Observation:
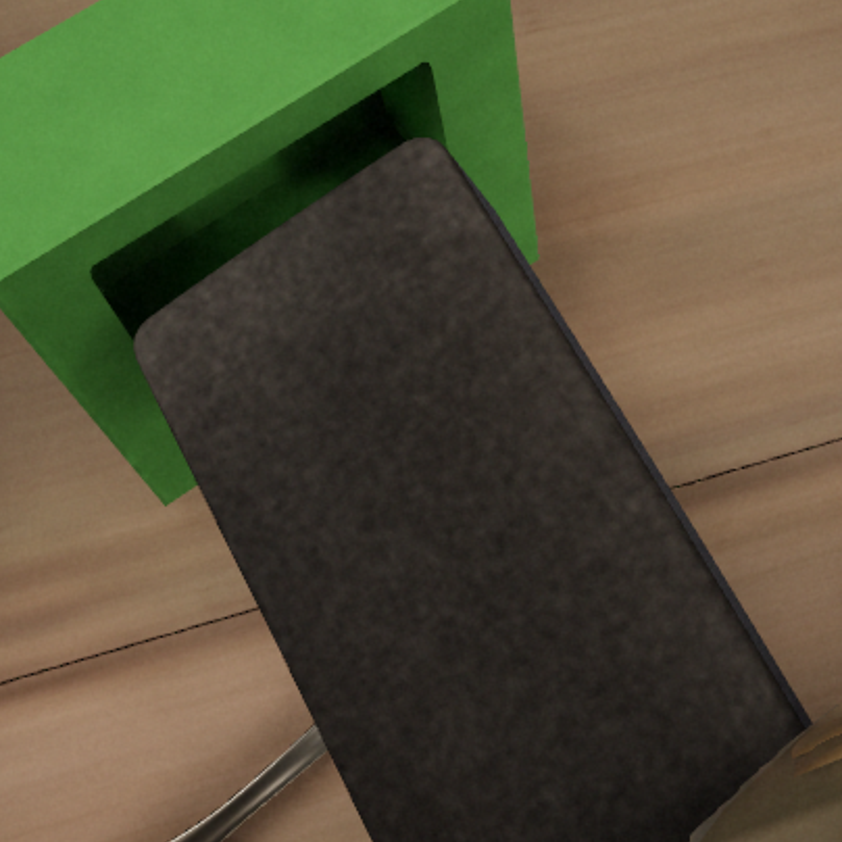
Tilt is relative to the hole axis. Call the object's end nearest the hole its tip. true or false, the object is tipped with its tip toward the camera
true

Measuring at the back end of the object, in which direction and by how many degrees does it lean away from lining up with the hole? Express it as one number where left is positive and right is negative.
+8°

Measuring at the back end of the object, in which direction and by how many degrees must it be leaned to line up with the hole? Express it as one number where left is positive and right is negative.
-8°

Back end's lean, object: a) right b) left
b

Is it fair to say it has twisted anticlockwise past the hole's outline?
Yes
